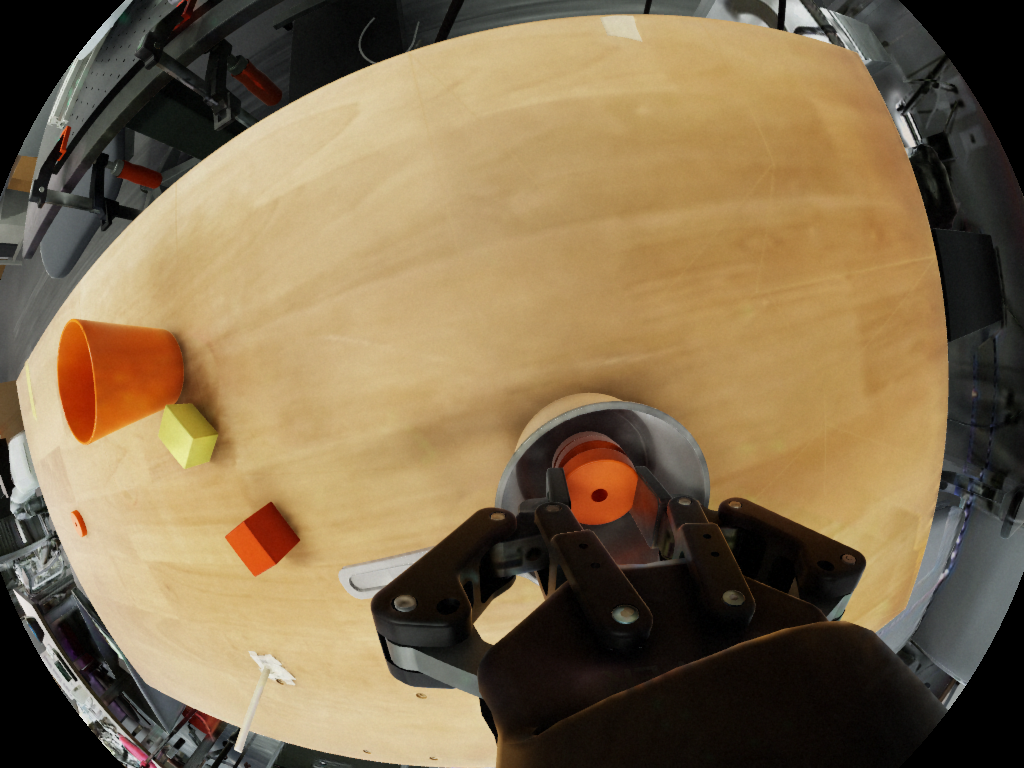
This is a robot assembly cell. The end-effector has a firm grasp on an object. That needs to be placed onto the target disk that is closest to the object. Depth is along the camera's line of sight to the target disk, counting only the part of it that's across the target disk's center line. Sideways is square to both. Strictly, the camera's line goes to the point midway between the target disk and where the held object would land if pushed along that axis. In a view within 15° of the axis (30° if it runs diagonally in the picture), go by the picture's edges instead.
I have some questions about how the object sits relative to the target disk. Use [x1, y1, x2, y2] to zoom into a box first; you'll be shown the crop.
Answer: [530, 410, 660, 540]
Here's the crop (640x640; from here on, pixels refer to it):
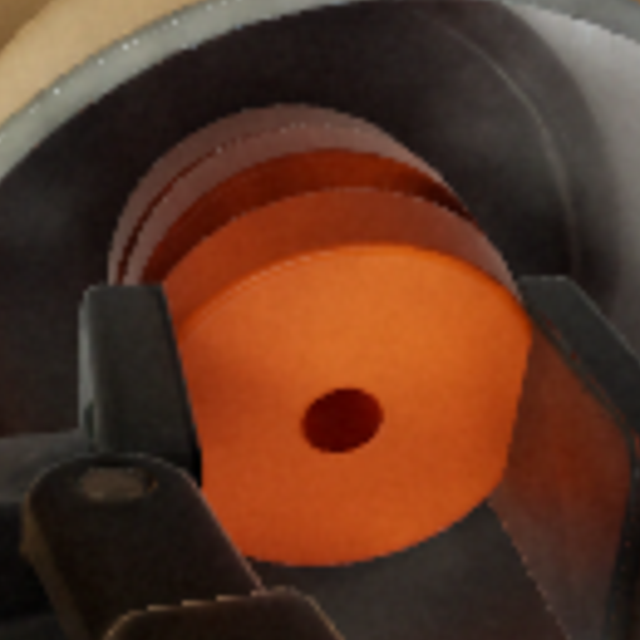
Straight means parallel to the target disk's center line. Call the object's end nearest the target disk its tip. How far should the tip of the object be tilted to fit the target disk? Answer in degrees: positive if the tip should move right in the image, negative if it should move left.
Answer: -6°
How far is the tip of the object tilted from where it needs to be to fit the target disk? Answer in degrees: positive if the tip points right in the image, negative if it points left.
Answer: +6°
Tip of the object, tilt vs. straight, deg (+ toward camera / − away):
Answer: 12°
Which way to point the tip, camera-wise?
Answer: Away from the camera.
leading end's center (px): (328, 352)
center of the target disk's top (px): (320, 335)
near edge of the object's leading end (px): (253, 205)
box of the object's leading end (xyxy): [131, 184, 519, 501]
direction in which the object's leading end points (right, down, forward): [0.03, -0.36, 0.93]
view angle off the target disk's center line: 24 degrees
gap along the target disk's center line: 4.7 mm
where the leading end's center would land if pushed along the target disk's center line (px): (319, 334)
